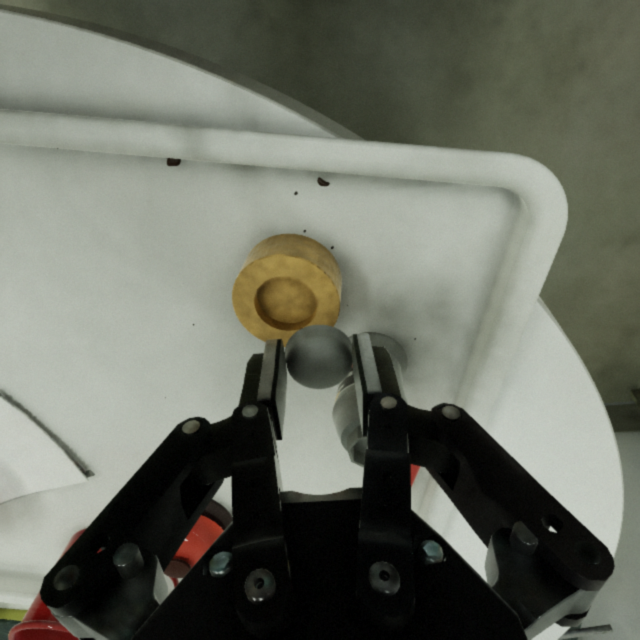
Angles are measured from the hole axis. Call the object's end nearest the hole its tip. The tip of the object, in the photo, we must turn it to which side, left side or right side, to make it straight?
right
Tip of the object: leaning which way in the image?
Left
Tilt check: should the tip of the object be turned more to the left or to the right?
right
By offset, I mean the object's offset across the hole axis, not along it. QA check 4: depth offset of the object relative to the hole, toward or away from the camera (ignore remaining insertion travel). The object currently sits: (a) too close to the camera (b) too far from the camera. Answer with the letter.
b
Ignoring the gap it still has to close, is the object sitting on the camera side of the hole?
No
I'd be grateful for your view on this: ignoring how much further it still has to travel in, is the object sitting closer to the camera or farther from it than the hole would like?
farther
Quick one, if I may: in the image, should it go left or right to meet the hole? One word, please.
left
